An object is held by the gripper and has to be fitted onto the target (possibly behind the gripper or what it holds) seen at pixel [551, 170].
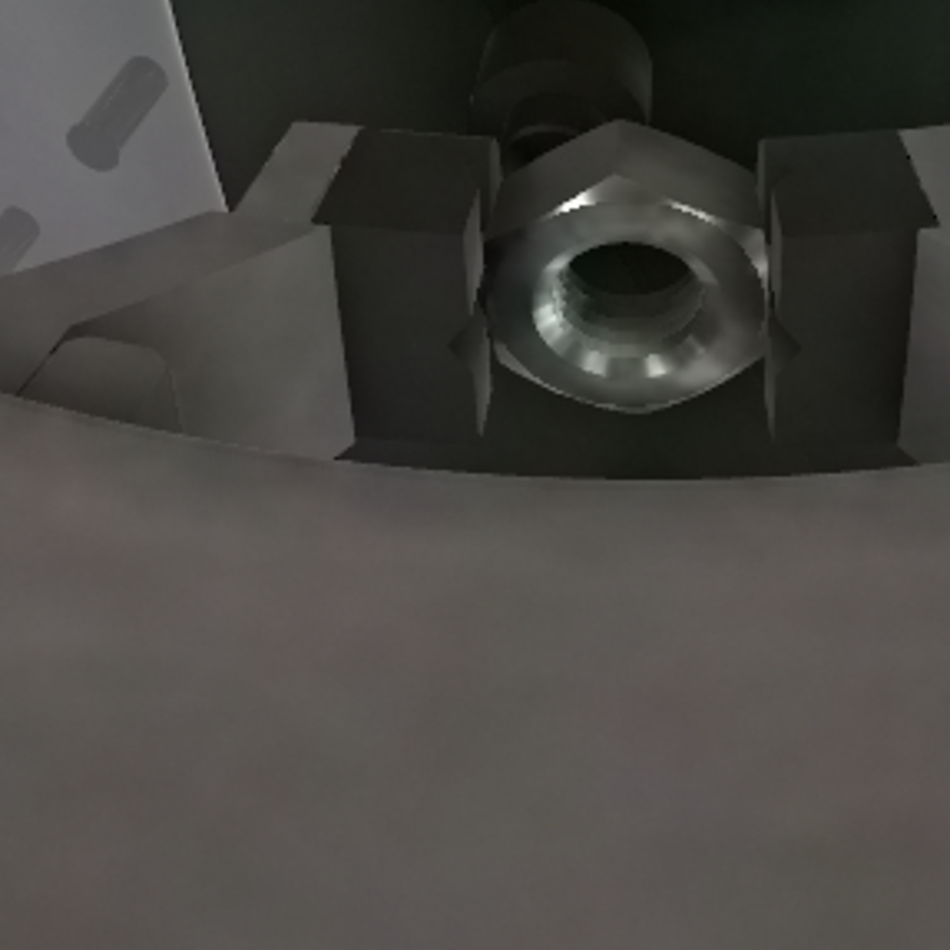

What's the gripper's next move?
Swing the object's tail end 8° further from the camera, pivoting on its leading end. Move the object 6.3 mm to the left and 3.6 mm nearer to the camera. Then push it straight on.

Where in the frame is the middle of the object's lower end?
[630, 234]

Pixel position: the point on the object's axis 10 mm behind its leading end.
[627, 308]

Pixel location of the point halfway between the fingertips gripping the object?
[629, 211]

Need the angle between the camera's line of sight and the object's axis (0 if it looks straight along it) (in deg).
32

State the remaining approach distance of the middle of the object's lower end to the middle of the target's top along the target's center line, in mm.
2.7 mm

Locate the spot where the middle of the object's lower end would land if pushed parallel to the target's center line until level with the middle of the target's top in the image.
[631, 213]
